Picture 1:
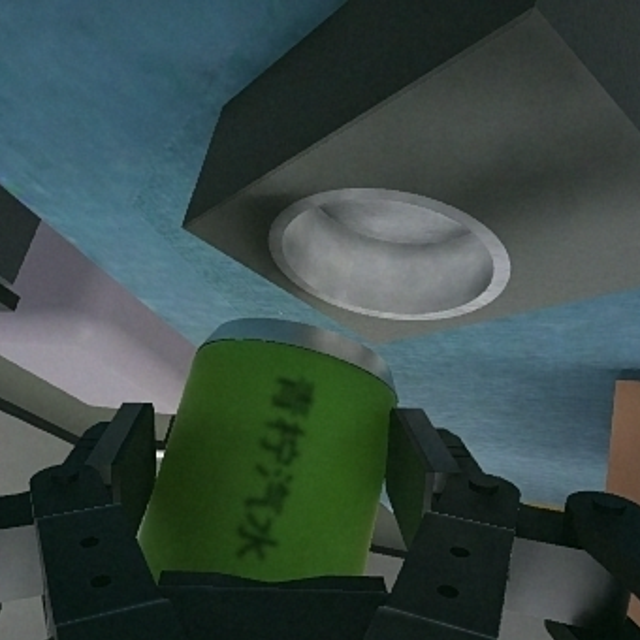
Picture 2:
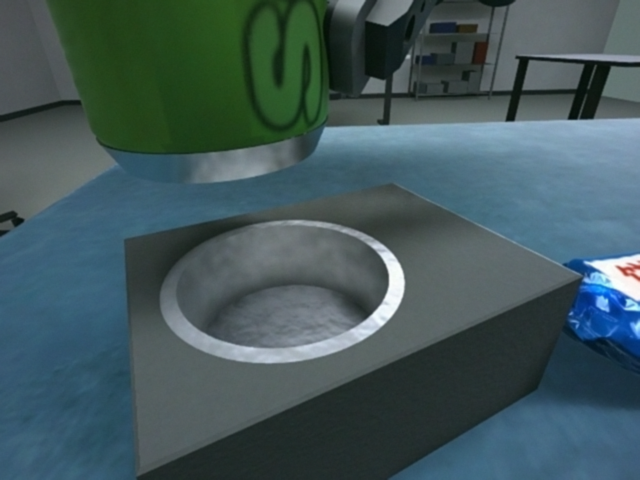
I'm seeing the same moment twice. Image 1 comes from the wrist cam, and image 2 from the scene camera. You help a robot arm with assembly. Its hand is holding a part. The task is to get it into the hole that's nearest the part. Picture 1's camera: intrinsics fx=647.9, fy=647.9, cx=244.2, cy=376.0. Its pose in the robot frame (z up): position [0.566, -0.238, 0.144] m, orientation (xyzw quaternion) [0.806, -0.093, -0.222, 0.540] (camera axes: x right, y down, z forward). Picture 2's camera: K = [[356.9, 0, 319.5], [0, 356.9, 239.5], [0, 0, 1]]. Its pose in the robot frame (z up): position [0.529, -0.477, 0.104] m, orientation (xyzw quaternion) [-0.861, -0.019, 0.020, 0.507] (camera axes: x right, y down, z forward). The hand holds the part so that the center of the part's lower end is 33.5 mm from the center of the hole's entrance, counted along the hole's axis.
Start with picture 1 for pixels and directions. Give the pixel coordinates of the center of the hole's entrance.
(383, 264)
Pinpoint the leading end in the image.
(301, 357)
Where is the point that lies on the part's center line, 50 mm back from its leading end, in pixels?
(253, 543)
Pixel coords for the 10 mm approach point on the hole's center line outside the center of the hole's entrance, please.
(376, 295)
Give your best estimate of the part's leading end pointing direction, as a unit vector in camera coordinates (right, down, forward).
[0.26, -0.92, 0.28]
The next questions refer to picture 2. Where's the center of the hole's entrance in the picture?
(284, 271)
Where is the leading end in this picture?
(223, 148)
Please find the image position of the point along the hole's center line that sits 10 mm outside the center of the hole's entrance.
(282, 240)
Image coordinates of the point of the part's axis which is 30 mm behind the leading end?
(199, 10)
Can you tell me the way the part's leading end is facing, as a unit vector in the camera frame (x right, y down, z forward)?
[0.04, 0.86, 0.51]
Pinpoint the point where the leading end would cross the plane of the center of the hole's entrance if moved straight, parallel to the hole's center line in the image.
(240, 258)
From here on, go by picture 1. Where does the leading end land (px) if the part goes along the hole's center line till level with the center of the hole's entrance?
(328, 251)
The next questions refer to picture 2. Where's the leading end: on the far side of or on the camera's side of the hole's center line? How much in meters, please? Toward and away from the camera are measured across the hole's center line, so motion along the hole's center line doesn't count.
far side, 0.0099 m
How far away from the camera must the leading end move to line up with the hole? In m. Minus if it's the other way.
-0.0099
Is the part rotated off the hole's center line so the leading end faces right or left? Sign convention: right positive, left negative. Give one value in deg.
1
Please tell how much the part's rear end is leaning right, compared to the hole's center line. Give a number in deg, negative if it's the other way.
-1
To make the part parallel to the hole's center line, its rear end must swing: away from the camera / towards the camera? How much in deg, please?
away, 2°
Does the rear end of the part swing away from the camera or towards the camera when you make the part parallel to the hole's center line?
away
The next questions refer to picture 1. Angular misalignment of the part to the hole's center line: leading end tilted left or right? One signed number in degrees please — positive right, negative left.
0
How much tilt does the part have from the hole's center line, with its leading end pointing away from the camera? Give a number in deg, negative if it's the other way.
-2
